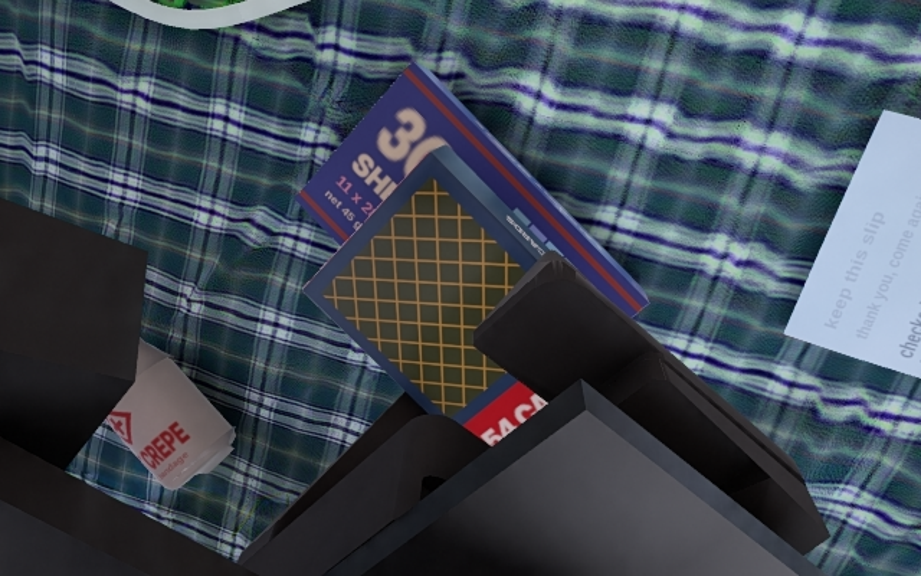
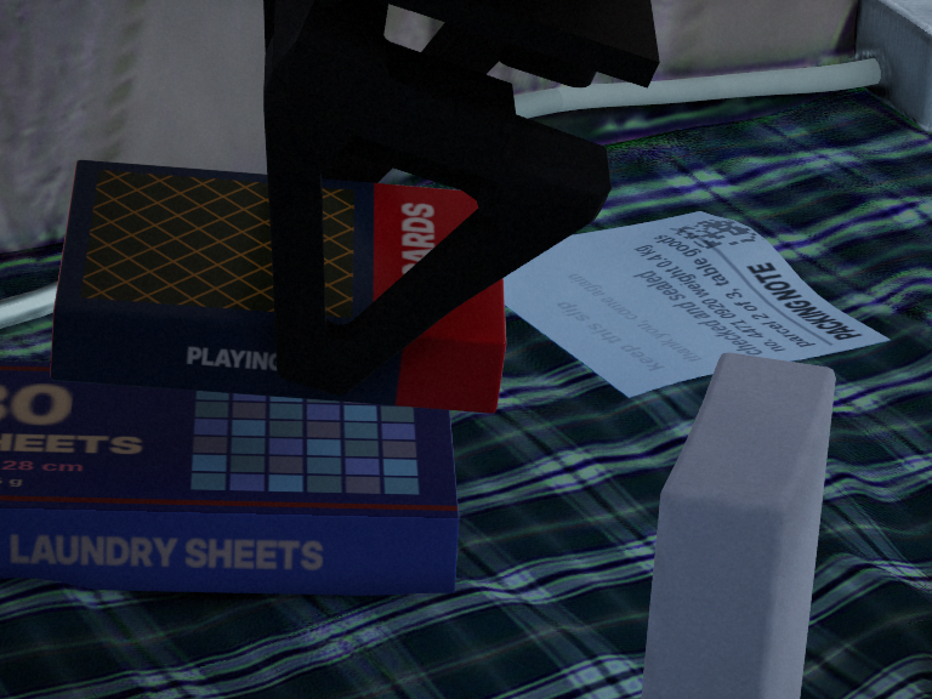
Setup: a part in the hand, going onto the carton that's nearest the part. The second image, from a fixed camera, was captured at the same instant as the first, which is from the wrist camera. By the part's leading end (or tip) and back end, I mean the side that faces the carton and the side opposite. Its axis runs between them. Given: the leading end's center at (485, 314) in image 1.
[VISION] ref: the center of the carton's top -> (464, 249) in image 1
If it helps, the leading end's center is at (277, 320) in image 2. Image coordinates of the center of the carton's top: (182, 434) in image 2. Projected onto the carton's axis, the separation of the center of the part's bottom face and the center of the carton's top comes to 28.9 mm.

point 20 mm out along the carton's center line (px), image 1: (452, 258)
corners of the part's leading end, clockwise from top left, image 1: (445, 141), (659, 360), (519, 462), (325, 272)
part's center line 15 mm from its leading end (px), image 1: (474, 333)
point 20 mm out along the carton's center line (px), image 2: (183, 350)
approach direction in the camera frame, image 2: [-0.05, 0.89, 0.45]
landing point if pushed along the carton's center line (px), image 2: (273, 442)
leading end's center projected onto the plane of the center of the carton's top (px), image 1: (497, 293)
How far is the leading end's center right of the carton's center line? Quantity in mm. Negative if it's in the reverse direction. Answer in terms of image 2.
19
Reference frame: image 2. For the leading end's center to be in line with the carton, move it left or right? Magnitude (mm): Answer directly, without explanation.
left, 19 mm
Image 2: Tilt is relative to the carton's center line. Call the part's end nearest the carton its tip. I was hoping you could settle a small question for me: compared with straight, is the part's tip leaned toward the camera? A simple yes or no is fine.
No
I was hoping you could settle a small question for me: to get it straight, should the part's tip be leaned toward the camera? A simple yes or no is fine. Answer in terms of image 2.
Yes
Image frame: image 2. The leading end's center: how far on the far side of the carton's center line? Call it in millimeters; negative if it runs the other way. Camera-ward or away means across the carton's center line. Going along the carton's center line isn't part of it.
-3
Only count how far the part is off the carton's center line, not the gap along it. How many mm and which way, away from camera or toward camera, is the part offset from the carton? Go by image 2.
3 mm toward the camera.
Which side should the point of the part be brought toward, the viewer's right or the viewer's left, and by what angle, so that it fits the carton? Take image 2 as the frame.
The viewer's right, 3°
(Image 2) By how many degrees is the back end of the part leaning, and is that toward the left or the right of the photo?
3°, toward the right.
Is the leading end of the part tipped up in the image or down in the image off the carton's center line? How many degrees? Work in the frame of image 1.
up, 7 degrees
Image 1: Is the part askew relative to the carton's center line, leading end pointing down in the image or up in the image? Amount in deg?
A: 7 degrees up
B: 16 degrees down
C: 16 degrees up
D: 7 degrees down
A
